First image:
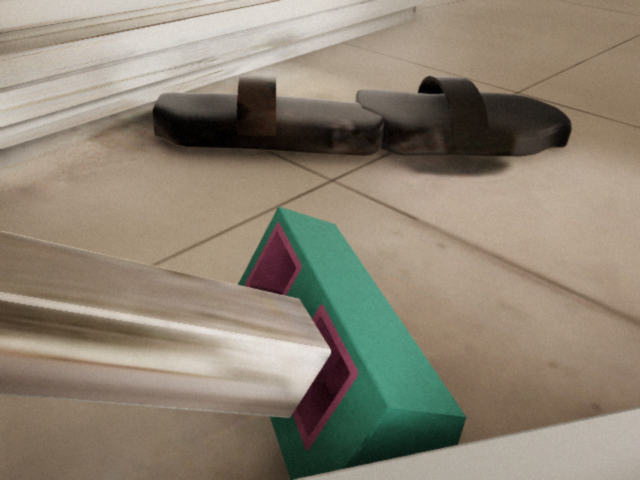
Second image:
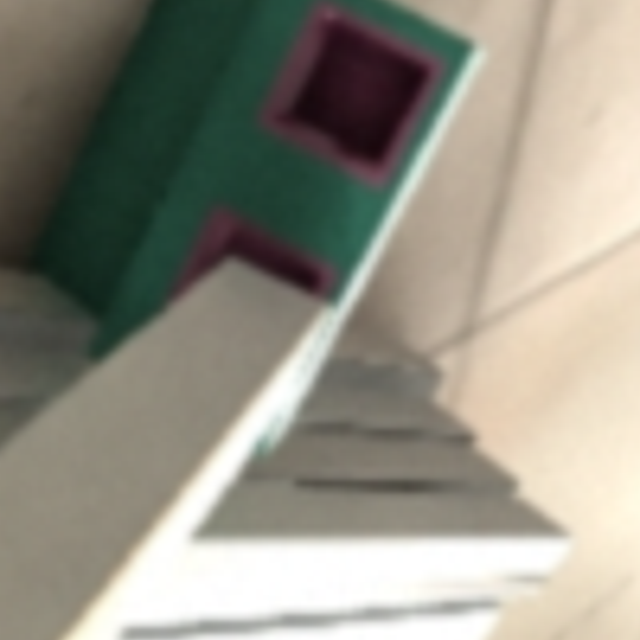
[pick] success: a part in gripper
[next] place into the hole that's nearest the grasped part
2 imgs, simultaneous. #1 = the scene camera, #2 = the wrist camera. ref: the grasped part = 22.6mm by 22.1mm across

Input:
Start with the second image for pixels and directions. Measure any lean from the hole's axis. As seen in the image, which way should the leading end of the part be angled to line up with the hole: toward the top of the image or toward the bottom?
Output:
bottom
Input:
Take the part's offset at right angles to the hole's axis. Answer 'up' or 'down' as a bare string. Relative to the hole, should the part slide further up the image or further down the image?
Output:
up
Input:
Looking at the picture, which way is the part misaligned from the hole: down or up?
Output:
Down
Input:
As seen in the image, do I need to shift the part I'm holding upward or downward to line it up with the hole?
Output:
upward
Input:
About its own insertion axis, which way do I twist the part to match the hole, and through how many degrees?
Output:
Clockwise, through 2.2 degrees.
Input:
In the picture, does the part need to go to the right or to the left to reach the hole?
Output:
It needs to go to the left.
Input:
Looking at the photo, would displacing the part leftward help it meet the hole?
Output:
Yes
